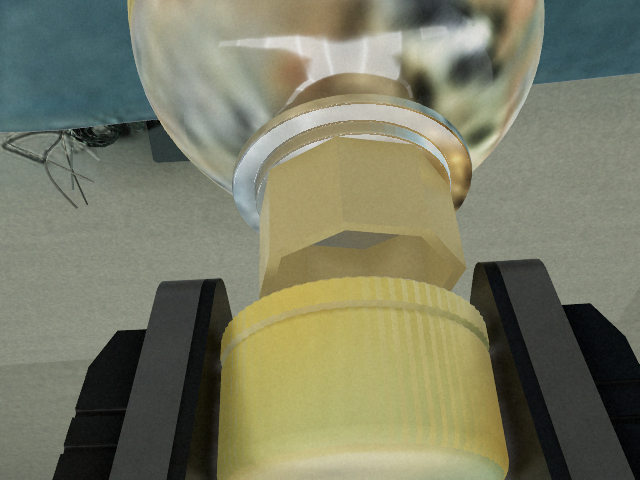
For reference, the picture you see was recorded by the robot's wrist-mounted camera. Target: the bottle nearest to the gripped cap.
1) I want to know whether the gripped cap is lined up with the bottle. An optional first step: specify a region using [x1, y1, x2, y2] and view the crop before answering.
[160, 110, 530, 480]
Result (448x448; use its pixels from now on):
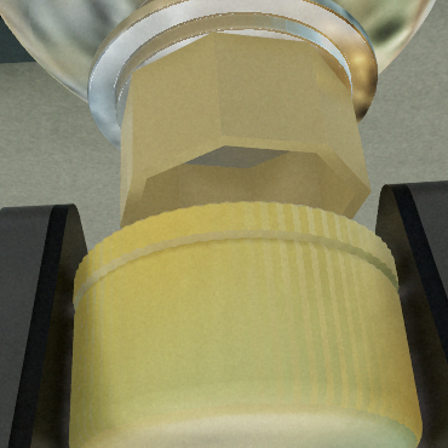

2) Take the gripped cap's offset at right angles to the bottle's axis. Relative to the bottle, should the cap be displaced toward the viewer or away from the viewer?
Toward the viewer

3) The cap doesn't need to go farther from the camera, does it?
No, it doesn't.

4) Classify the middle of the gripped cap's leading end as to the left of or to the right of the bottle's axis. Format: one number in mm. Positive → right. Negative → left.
-1.5

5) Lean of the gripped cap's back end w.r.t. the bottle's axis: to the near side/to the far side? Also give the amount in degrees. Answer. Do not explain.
0 deg

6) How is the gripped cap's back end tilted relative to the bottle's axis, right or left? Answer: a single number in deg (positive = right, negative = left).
-1

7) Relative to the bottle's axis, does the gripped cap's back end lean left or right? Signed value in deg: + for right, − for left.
-1

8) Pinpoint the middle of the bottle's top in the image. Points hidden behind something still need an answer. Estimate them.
[243, 210]

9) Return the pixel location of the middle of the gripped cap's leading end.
[233, 284]

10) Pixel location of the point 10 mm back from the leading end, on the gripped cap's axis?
[240, 385]

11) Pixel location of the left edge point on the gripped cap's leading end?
[77, 294]

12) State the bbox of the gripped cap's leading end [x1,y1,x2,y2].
[75, 199, 394, 345]

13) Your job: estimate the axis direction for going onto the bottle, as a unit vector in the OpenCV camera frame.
[-0.04, -0.81, 0.58]

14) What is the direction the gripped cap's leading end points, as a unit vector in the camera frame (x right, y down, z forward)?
[-0.03, -0.81, 0.58]

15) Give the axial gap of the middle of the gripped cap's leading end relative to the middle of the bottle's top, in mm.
7.2 mm

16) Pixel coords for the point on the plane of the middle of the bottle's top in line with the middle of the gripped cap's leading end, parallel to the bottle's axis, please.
[228, 220]

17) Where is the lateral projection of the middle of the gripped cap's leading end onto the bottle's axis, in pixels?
[249, 274]

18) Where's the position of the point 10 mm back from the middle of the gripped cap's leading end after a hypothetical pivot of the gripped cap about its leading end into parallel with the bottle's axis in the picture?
[242, 385]
